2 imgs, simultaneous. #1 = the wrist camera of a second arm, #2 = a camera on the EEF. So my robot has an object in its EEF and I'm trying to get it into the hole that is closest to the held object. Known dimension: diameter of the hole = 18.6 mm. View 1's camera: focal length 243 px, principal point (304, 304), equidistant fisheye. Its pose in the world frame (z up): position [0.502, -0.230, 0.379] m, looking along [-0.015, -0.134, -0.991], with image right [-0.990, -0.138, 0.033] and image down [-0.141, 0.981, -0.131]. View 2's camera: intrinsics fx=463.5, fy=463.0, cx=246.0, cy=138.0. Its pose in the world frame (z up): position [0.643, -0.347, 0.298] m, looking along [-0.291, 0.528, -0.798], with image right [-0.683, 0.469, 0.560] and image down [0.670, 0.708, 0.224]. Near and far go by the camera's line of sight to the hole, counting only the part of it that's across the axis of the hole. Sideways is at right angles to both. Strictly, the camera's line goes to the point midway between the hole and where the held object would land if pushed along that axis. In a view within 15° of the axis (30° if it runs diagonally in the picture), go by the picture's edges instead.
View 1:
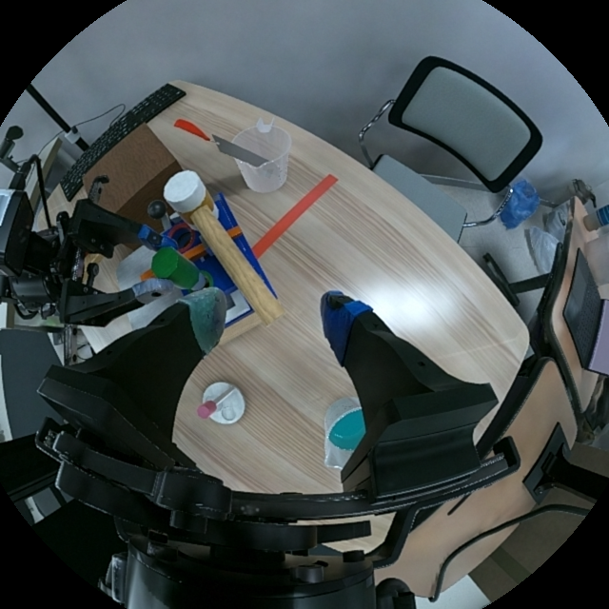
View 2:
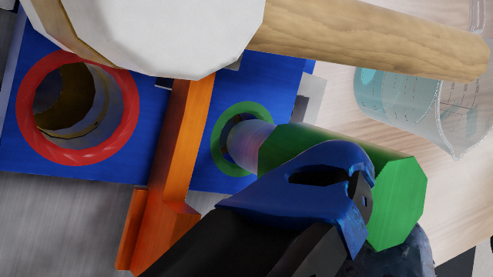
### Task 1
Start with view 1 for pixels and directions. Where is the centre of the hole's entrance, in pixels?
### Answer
(200, 284)
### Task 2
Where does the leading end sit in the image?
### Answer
(198, 282)
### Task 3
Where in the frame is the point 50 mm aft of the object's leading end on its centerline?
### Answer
(172, 267)
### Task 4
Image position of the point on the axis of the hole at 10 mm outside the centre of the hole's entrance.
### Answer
(195, 282)
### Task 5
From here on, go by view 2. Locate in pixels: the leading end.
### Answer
(244, 140)
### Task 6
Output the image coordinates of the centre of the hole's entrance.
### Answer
(244, 139)
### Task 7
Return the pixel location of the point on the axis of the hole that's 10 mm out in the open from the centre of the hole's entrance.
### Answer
(260, 146)
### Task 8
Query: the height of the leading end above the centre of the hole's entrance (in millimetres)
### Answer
2.5 mm
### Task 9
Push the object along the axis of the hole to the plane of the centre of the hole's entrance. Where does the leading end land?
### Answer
(240, 139)
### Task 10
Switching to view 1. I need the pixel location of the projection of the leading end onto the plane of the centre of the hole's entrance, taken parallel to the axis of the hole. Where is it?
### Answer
(199, 283)
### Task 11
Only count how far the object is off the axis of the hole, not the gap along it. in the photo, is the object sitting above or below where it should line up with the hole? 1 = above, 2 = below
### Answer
1
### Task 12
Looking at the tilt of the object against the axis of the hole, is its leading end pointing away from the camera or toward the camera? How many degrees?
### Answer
toward, 1°
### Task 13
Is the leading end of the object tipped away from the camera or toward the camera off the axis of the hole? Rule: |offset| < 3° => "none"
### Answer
none
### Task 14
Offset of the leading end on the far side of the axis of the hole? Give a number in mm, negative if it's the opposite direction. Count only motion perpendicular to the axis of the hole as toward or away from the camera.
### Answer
1.4
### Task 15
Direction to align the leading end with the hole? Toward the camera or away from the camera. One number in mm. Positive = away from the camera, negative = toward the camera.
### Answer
-1.4
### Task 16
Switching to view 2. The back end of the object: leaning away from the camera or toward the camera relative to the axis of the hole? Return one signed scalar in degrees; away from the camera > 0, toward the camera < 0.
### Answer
-1
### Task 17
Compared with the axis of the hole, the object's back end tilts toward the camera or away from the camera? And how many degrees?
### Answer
toward, 1°
